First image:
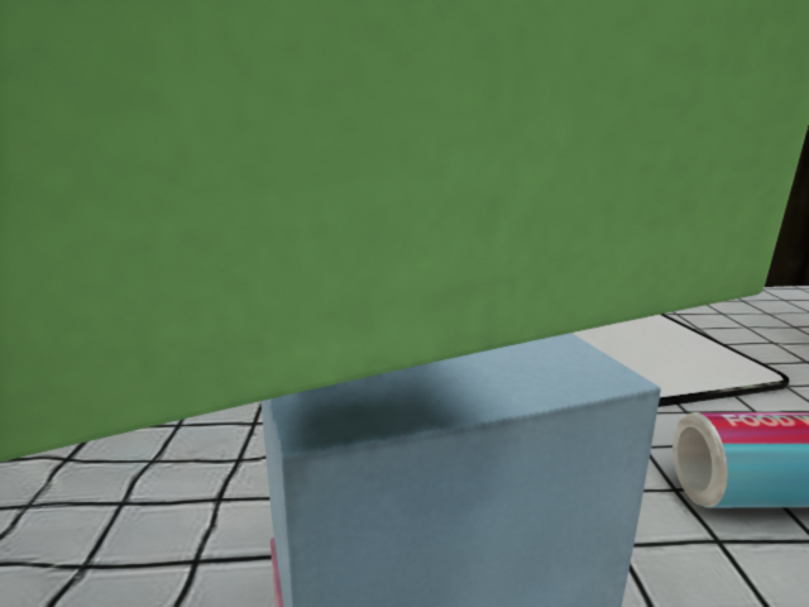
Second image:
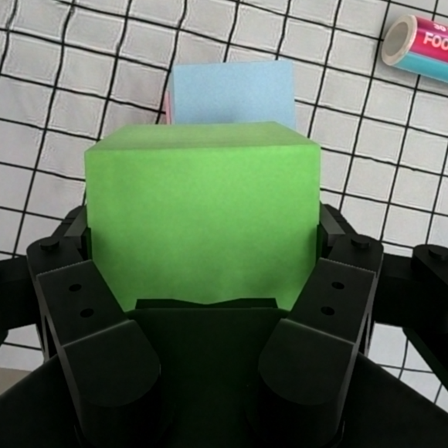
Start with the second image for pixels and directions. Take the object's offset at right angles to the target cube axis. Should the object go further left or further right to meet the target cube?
right
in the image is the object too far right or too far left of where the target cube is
too far left
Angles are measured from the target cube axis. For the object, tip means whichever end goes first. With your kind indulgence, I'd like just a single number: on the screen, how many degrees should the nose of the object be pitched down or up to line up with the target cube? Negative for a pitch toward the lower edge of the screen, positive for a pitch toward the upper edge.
-6.8°
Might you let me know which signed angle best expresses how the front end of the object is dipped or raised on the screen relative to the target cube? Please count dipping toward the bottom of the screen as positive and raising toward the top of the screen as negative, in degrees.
-6.8°
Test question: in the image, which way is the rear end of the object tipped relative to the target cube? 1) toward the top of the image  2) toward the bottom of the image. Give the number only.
2
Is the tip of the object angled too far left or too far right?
Too far right
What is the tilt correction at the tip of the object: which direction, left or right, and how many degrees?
Left, 5.5°
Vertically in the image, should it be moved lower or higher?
Higher
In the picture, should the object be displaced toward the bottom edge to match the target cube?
No
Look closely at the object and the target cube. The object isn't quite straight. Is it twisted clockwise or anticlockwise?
clockwise
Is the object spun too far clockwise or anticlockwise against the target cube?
clockwise
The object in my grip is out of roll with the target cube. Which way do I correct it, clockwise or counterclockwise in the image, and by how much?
Counterclockwise, by 2.0°.
